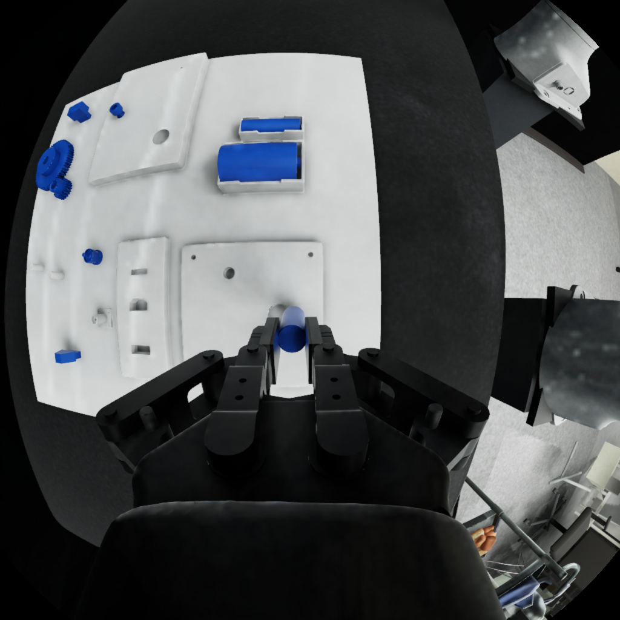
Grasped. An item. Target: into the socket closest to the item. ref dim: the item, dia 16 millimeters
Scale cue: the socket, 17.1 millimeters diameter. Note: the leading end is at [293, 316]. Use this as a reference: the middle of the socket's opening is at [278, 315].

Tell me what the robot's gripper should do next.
Tilt the item's tail end 11° toward the top of the picture, pivoting on its leading end. Move the item 11.0 mm to the left and 0.5 mm toward the top of the picture. Then slide it straight in.
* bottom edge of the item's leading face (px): [293, 327]
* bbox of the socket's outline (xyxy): [267, 303, 290, 327]
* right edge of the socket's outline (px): [290, 315]
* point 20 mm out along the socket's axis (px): [277, 317]
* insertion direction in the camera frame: [-0.07, -0.04, 1.00]
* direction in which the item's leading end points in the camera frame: [-0.04, -0.22, 0.97]
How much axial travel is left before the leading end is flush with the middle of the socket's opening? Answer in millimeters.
Unclear from nearly end-on: about 1 to 22 mm. A look from the side would settle it.
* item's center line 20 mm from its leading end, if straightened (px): [294, 318]
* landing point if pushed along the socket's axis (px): [293, 316]
